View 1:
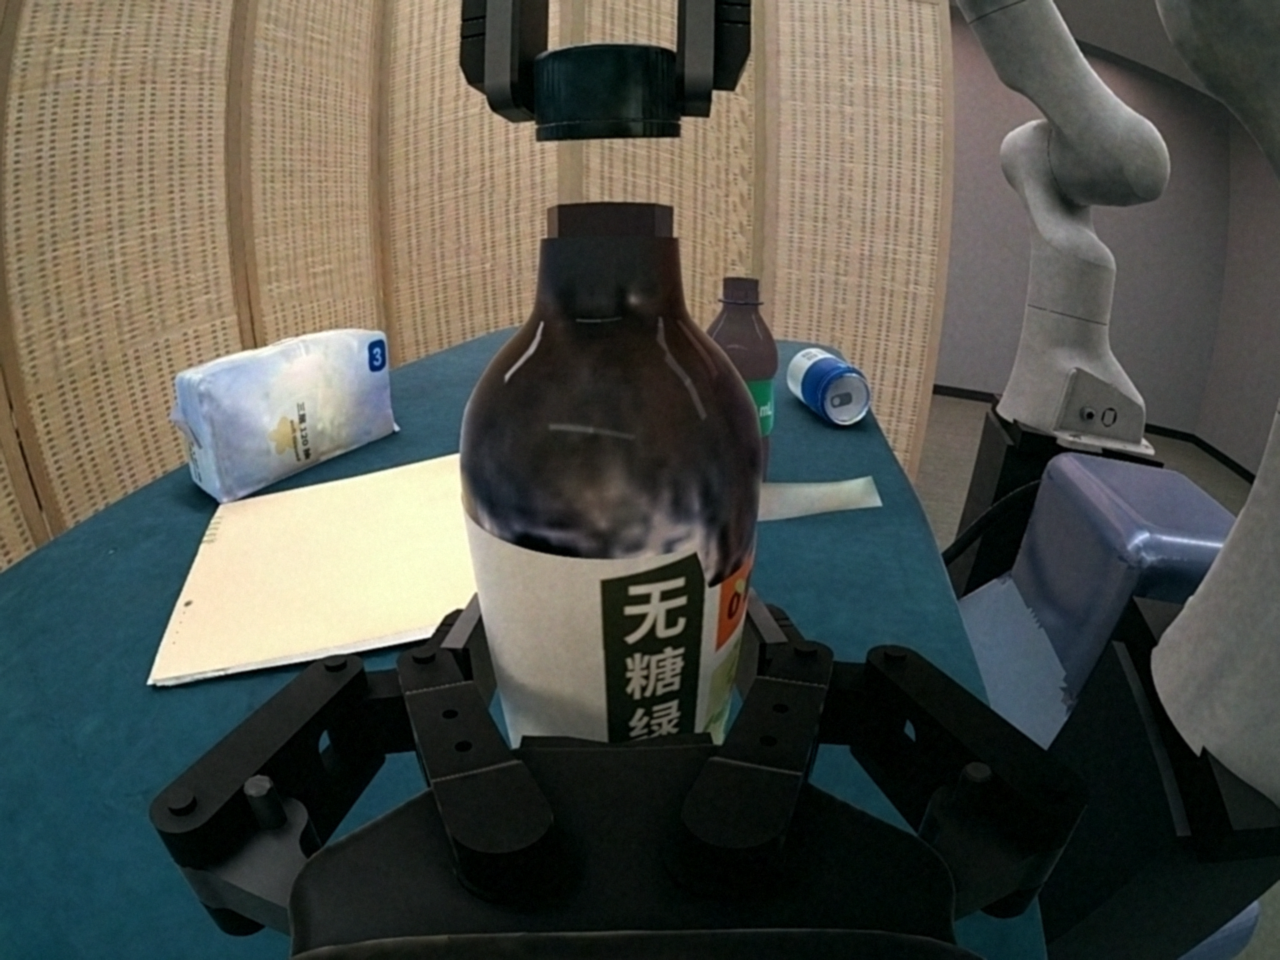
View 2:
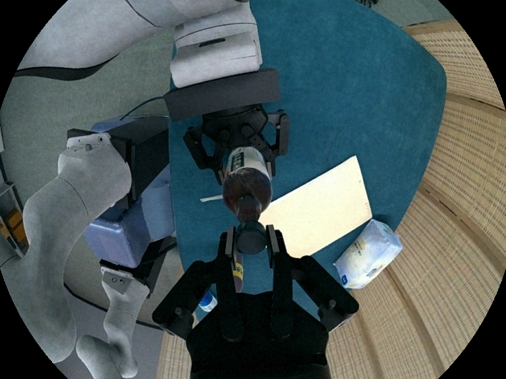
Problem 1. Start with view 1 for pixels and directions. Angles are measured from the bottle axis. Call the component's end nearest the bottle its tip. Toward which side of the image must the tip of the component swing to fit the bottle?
Left
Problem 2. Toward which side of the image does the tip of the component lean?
Right
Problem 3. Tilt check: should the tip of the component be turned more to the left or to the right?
left
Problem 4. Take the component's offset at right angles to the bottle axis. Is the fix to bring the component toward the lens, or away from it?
Toward the lens, 8.3 mm.
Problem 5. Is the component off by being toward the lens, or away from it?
Away from the lens, 8.3 mm.
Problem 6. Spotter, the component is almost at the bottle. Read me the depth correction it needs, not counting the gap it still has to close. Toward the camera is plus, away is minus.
+8.3 mm
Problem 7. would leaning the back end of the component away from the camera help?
yes
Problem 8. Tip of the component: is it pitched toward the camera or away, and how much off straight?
Away, 10°
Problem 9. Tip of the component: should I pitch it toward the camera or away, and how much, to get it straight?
Toward, 10°
